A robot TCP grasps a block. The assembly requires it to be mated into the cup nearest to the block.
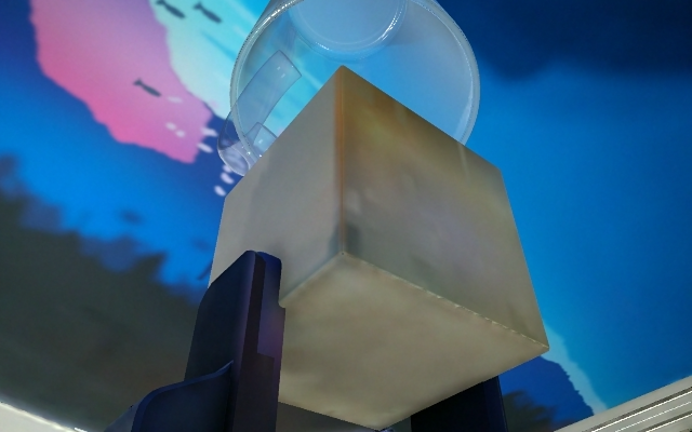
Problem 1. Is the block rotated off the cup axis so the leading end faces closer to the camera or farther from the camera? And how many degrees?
8° closer
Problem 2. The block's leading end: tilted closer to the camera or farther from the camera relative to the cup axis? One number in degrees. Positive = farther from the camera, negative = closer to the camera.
-8
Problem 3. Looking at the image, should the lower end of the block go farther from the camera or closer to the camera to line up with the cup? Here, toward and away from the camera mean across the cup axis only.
farther
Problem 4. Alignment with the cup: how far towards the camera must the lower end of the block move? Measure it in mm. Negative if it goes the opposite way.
-15
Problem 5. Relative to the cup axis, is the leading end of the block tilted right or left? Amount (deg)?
1° right
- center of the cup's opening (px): (355, 110)
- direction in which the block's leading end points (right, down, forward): [-0.01, -0.74, 0.67]
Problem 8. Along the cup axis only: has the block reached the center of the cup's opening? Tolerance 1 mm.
no
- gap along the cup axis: 64 mm
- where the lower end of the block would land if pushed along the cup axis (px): (351, 72)
